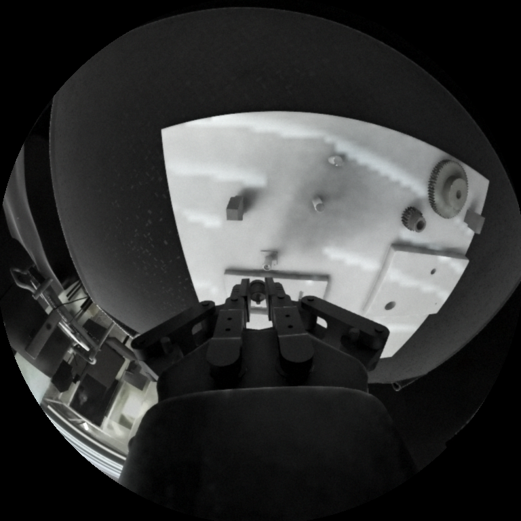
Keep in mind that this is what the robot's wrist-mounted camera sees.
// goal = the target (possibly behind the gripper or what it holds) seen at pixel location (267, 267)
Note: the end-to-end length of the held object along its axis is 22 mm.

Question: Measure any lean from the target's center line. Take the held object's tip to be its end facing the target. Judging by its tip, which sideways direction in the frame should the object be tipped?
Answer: Right
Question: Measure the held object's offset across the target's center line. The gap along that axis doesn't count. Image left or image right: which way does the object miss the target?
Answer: Image left
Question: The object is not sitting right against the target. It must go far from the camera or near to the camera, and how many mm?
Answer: Near to the camera, by 6.4 mm.
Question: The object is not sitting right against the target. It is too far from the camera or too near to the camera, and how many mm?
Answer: Too far from the camera, by 6.4 mm.
